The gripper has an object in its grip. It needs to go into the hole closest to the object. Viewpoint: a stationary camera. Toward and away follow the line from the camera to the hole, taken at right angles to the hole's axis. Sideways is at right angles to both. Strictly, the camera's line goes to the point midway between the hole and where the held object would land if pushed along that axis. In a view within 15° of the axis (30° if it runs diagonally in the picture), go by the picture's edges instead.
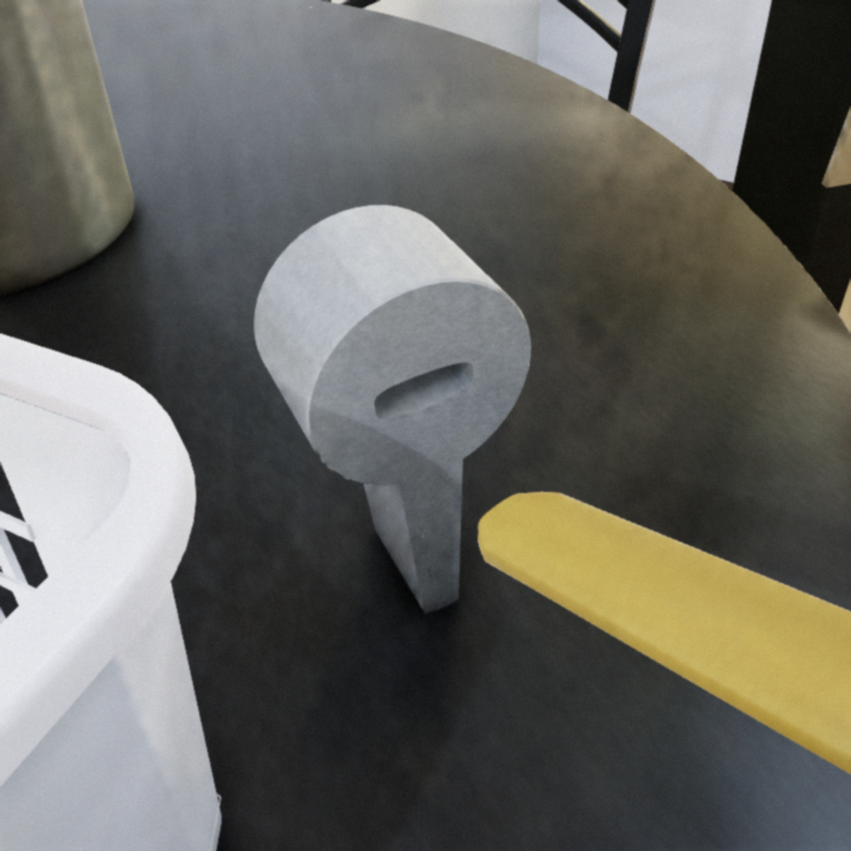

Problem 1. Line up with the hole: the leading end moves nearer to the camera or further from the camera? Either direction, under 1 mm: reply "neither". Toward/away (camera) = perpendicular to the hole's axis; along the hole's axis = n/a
nearer
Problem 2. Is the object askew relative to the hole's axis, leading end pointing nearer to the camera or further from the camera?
further
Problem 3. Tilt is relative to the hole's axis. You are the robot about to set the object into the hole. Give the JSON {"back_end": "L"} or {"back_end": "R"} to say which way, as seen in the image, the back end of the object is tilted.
{"back_end": "R"}
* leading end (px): (501, 516)
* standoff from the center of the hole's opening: 34 mm
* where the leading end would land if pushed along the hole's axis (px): (421, 409)
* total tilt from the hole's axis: 21 degrees
